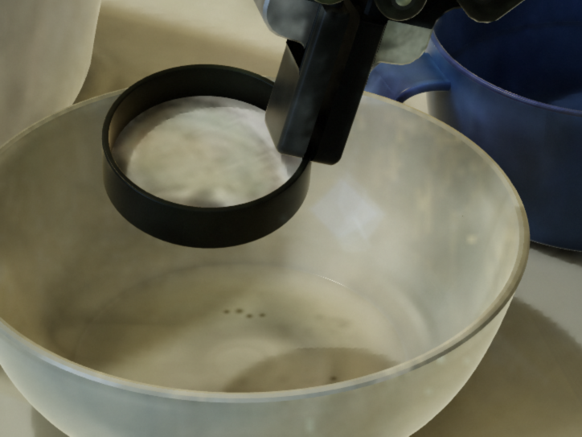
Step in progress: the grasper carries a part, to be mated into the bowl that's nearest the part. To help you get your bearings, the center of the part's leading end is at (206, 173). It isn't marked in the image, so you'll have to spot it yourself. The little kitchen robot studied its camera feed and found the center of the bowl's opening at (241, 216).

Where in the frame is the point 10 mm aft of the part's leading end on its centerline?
(207, 143)
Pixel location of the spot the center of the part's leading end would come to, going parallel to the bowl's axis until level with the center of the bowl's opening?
(207, 222)
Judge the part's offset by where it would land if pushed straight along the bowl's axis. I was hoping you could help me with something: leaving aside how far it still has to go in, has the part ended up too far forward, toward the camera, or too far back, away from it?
forward
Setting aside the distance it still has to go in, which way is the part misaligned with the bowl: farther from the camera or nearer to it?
Nearer
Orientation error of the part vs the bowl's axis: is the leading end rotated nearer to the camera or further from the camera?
Further
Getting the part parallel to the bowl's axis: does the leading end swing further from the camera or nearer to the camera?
Nearer
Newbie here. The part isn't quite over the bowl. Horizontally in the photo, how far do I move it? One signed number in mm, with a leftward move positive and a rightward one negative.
-8.3 mm
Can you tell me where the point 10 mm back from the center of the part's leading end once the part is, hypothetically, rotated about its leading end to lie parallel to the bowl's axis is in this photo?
(206, 137)
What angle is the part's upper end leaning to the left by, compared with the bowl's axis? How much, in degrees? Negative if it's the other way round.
-2
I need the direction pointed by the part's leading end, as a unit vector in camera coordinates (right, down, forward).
[-0.06, 0.69, 0.72]
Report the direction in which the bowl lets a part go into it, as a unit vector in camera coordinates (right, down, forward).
[-0.02, 0.83, 0.55]
